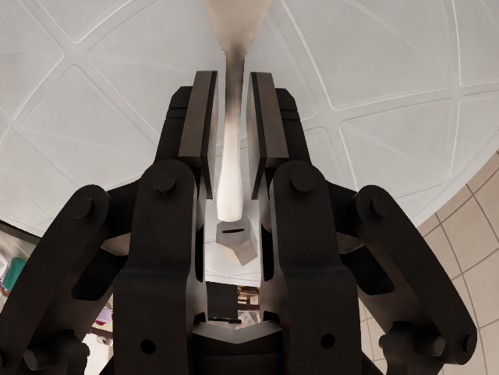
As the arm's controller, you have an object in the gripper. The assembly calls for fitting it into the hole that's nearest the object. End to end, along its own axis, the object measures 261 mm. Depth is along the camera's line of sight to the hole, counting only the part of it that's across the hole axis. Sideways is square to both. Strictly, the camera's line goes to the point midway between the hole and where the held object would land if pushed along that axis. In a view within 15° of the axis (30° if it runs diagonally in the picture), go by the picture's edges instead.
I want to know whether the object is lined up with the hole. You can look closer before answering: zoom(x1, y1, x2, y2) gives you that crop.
zoom(180, 140, 300, 260)
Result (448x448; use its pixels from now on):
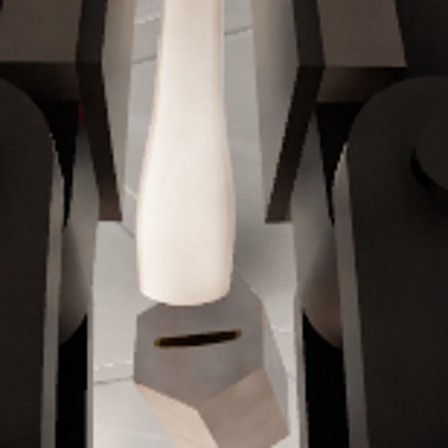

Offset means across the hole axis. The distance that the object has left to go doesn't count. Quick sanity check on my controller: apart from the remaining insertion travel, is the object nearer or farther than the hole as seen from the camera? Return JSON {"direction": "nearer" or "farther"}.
{"direction": "nearer"}

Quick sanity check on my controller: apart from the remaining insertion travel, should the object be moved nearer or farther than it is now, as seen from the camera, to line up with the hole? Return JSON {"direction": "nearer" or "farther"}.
{"direction": "farther"}

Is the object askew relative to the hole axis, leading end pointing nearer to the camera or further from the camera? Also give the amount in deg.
Further, 14°

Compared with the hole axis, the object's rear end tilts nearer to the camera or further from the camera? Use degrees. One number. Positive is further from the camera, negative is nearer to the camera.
-14

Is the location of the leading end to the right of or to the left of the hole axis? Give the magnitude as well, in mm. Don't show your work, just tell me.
Right, 0.9 mm

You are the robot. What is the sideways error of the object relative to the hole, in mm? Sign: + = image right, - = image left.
+0.9 mm

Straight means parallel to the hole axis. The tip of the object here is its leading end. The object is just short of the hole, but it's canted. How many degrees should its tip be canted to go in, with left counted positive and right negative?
-9°

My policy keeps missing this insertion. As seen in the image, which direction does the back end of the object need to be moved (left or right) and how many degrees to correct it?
Left, 9 degrees

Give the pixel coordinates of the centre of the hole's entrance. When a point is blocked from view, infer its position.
(197, 340)

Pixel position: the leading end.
(185, 302)

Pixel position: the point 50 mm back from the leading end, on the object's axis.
(181, 154)

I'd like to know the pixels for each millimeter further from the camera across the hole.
3.9

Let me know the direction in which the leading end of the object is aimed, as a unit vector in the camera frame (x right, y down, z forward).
[-0.07, 0.55, 0.84]

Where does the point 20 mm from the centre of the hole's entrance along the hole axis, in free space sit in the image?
(173, 288)

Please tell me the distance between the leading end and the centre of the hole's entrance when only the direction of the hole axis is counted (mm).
20.7 mm

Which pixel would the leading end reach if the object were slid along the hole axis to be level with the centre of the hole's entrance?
(209, 354)

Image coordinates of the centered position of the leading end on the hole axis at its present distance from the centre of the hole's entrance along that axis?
(172, 286)
